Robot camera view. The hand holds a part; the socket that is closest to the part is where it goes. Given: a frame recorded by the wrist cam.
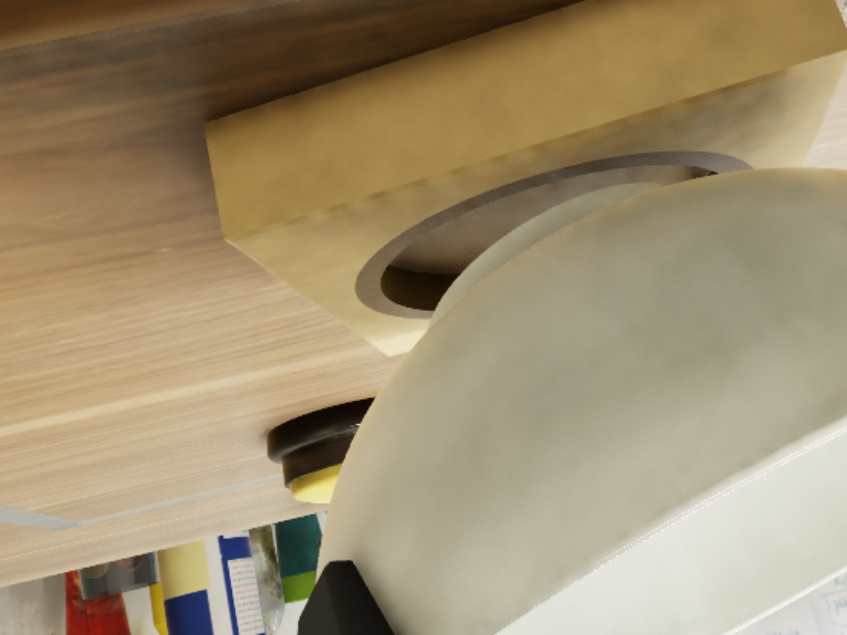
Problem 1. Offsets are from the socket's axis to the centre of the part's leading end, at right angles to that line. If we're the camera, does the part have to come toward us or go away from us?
away from us
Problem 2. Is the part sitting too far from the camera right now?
No
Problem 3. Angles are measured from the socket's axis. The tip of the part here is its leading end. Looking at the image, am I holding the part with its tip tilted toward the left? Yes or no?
Yes
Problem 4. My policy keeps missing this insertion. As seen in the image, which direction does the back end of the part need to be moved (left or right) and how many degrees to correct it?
Left, 14 degrees
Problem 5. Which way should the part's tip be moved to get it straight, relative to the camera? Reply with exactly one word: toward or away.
toward
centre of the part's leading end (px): (562, 286)
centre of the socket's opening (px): (555, 248)
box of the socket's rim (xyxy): [381, 165, 732, 311]
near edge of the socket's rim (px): (537, 186)
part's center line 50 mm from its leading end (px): (700, 512)
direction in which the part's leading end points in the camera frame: [-0.41, -0.77, 0.49]
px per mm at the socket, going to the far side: 1.3
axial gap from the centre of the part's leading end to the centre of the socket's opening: 14.9 mm
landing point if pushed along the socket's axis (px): (543, 217)
